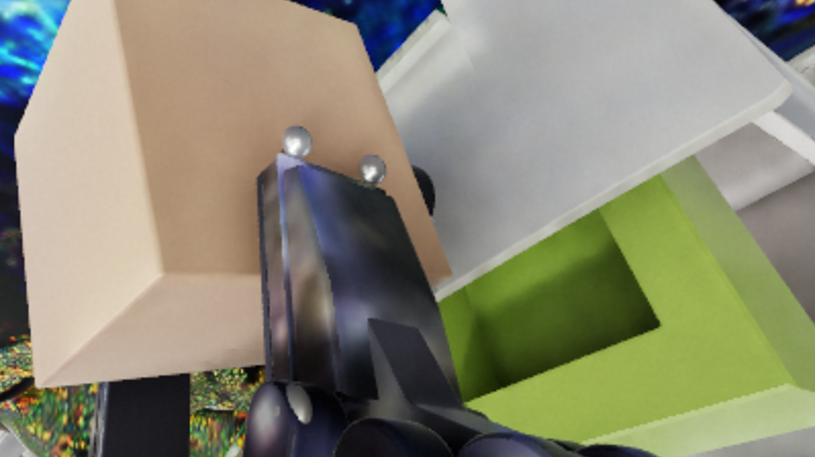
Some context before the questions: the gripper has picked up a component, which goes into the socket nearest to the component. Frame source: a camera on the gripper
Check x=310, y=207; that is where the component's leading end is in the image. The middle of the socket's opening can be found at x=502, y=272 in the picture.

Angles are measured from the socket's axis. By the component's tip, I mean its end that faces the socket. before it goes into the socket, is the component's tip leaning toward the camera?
no

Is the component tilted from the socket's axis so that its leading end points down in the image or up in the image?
Up

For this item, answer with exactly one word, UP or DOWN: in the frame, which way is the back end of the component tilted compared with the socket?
DOWN

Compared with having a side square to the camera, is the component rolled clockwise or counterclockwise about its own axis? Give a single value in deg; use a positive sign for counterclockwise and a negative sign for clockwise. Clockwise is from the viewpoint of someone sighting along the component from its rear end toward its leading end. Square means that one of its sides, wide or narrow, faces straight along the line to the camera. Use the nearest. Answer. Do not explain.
+32

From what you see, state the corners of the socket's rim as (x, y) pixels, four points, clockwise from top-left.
x=401, y=238, x=555, y=130, x=662, y=326, x=450, y=408

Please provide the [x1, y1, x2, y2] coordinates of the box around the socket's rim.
[401, 130, 662, 408]

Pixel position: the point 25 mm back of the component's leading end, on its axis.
x=221, y=199

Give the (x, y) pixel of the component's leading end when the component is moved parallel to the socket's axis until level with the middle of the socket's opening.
x=500, y=272

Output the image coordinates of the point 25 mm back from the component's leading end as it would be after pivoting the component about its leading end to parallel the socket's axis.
x=218, y=176
